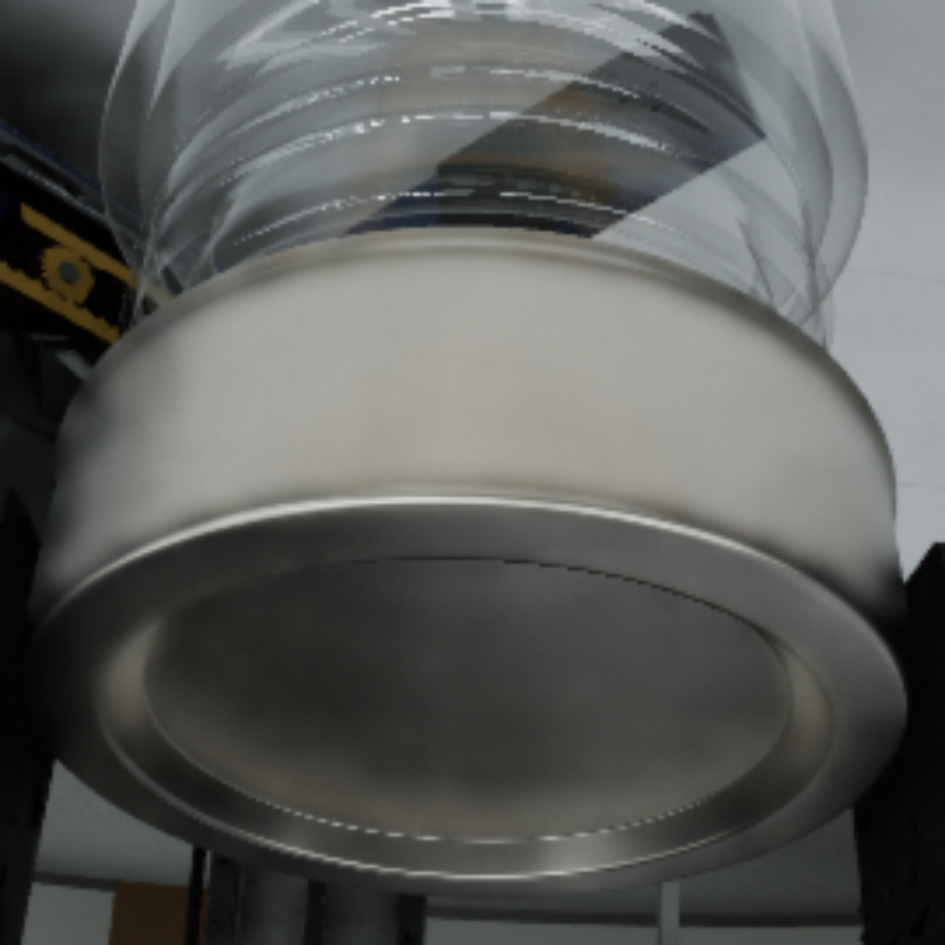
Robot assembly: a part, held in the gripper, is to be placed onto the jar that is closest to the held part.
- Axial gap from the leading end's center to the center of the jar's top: 0.0091 m
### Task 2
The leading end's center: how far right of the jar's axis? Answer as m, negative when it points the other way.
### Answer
0.0003
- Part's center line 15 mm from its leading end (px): (466, 704)
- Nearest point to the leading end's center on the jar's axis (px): (470, 520)
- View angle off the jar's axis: 59 degrees
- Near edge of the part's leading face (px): (485, 220)
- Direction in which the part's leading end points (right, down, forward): [0.05, -0.83, 0.55]
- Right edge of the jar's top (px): (817, 444)
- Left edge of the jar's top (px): (130, 415)
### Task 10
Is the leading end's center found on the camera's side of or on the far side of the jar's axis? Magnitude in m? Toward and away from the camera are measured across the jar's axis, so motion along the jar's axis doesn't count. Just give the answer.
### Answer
0.0061 m to the far side
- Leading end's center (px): (472, 551)
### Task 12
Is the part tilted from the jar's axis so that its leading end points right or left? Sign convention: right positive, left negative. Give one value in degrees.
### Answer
0
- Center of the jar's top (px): (474, 425)
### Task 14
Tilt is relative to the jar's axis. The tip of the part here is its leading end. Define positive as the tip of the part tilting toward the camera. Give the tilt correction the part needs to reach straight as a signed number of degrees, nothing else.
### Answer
10
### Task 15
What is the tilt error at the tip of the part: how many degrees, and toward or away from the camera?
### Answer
10° away from the camera
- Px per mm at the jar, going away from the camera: 5.9
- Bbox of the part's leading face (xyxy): [57, 222, 893, 733]
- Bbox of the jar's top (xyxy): [127, 185, 826, 567]
